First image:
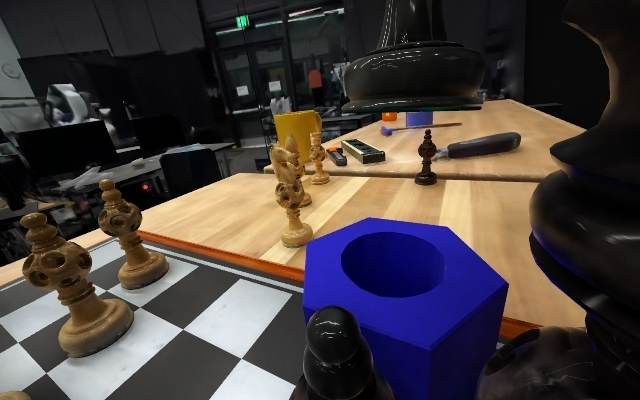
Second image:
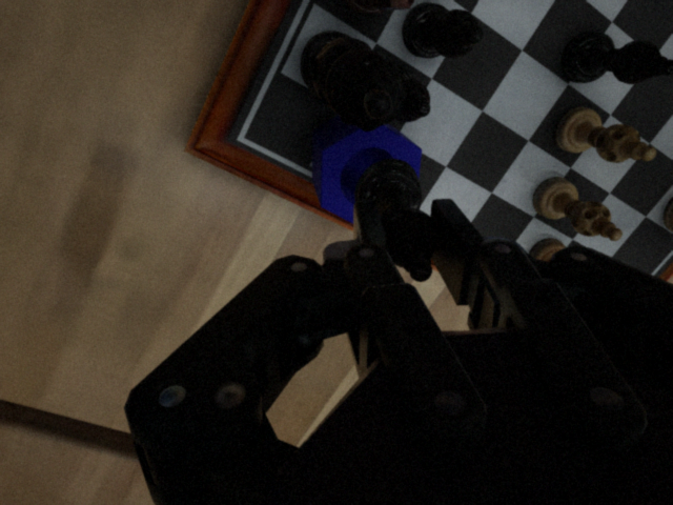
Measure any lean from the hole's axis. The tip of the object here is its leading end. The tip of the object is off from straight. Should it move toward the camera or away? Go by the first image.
away

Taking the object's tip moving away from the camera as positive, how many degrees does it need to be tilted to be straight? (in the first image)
4°

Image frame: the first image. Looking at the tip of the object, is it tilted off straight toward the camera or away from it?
Toward

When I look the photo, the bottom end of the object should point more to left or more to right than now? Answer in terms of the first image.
right

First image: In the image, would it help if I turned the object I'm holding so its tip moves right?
Yes

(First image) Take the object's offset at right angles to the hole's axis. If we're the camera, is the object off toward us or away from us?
toward us

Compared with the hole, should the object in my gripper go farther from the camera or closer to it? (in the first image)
It should go farther from the camera.

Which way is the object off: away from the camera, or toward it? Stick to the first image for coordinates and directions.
toward

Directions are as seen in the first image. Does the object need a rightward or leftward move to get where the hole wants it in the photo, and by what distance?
Leftward, 4.0 mm
